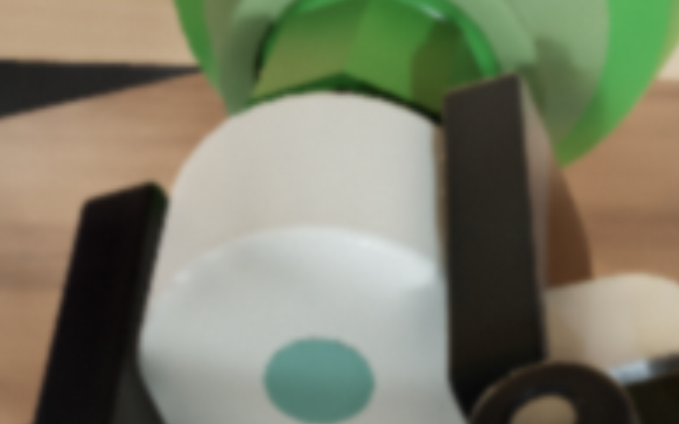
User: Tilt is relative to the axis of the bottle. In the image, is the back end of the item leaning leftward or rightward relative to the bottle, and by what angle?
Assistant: Rightward, 8°
